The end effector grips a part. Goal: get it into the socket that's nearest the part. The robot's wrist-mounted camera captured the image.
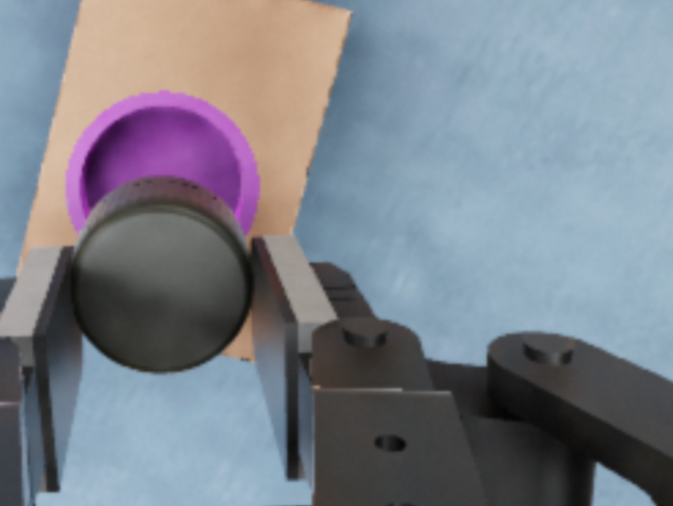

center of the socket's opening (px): (162, 189)
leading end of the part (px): (161, 256)
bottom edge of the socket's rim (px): (162, 270)
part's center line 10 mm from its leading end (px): (160, 276)
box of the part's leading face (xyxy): [77, 175, 245, 334]
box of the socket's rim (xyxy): [79, 105, 245, 270]
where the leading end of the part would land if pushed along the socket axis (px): (162, 241)

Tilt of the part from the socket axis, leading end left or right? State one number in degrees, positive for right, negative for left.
0.4

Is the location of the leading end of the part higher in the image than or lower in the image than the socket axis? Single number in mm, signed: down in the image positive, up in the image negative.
10

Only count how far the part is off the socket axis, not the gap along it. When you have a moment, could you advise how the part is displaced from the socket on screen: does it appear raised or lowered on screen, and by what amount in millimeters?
Lowered, 10 mm

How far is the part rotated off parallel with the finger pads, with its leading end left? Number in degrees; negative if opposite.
-1.3

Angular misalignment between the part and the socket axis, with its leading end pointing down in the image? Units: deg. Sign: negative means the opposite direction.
-8.3

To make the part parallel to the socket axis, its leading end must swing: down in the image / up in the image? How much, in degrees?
8.3 degrees down
